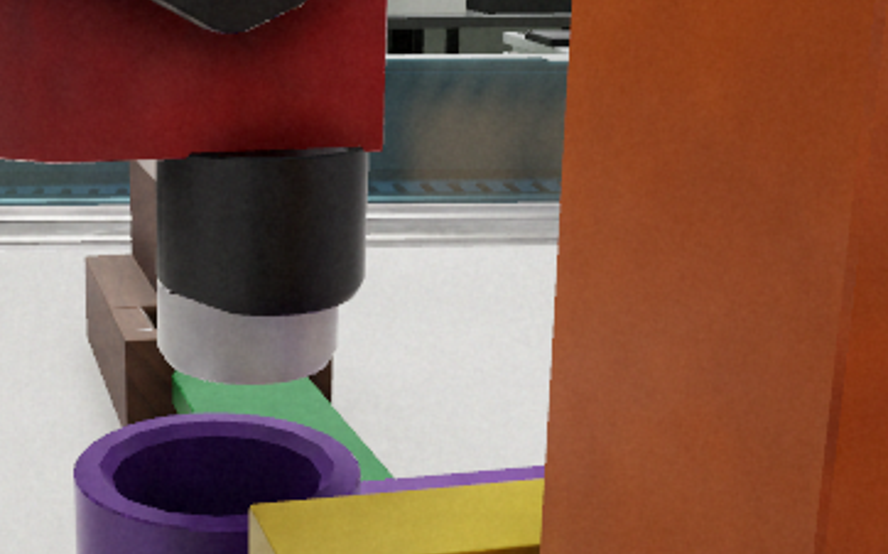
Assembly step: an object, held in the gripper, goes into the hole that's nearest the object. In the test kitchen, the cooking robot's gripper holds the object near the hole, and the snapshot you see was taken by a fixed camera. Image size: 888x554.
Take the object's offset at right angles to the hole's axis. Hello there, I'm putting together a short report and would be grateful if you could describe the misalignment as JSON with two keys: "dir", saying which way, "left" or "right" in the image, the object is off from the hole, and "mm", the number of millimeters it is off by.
{"dir": "right", "mm": 4}

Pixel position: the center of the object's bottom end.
[247, 358]

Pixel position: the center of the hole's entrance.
[216, 464]

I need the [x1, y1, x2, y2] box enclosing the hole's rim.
[105, 422, 327, 513]

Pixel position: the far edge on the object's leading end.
[246, 331]

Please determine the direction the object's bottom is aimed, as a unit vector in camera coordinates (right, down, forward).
[0.01, 0.97, 0.23]

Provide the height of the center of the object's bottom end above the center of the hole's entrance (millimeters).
13 mm

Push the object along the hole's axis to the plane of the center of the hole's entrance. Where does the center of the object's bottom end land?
[246, 461]
